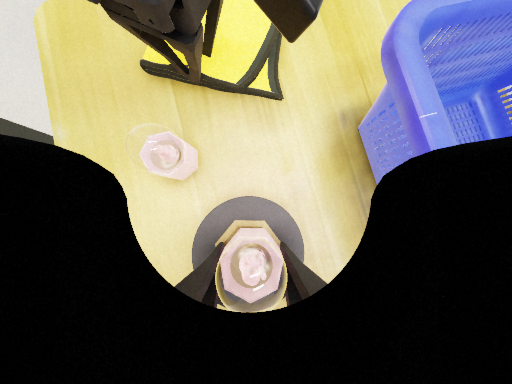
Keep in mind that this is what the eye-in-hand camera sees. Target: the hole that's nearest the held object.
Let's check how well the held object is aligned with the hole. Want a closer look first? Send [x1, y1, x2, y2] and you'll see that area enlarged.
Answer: [190, 200, 310, 320]
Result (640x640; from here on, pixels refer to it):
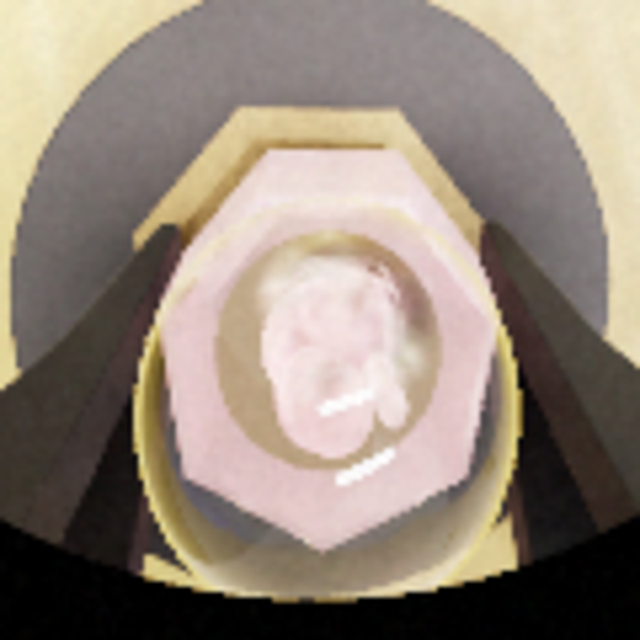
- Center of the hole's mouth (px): (314, 279)
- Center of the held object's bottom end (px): (330, 289)
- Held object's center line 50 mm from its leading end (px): (332, 409)
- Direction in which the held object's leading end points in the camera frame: [-0.03, 0.15, 0.99]
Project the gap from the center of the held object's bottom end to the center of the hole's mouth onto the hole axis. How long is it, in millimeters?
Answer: Unclear at this size: about 0 to 10 mm. A closer look would help.
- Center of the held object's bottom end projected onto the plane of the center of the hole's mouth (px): (330, 281)
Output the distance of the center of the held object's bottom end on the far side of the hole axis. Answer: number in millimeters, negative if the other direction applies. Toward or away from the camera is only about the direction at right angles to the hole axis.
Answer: 0.5
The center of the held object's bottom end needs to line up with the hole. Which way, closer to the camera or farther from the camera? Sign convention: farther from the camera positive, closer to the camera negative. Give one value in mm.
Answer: -0.5
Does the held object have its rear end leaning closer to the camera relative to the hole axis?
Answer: Yes
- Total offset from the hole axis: 2.7 mm
